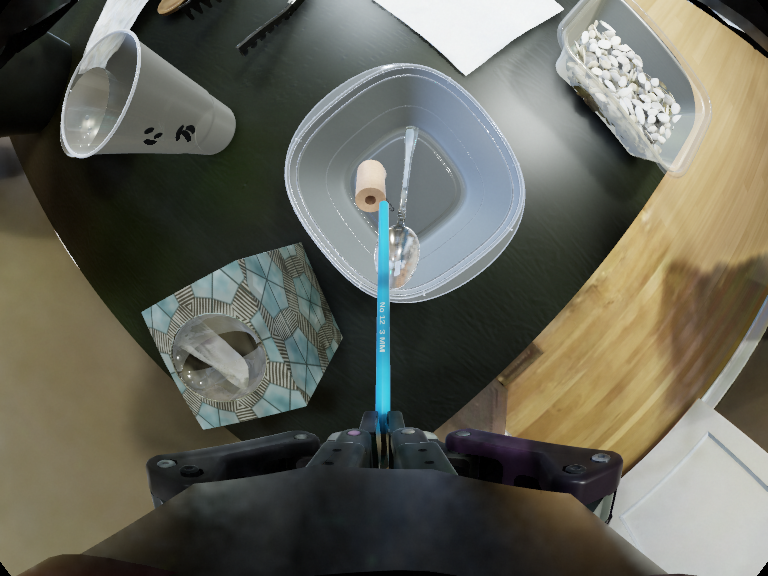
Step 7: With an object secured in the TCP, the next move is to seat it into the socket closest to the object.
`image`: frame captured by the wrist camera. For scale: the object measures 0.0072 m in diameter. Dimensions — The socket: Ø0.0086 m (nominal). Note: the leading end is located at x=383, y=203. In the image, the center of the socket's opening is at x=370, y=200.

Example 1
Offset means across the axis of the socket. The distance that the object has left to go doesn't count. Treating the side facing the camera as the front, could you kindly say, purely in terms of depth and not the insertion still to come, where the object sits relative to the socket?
In front of it
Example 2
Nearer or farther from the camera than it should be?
nearer
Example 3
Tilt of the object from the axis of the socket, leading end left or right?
Right
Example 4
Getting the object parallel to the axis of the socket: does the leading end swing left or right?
Left
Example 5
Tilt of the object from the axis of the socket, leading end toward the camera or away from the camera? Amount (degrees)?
Toward, 5.5°
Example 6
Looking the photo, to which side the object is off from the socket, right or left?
Right
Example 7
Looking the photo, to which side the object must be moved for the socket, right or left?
Left
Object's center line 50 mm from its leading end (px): x=383, y=254
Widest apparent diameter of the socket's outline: 11 px
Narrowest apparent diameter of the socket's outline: 9 px
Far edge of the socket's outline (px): x=370, y=204
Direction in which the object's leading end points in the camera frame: [0.00, -0.82, 0.57]
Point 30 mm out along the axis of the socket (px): x=370, y=224
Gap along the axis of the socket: 8.1 mm
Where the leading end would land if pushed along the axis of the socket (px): x=383, y=197
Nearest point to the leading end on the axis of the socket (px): x=370, y=206
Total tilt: 5.7°
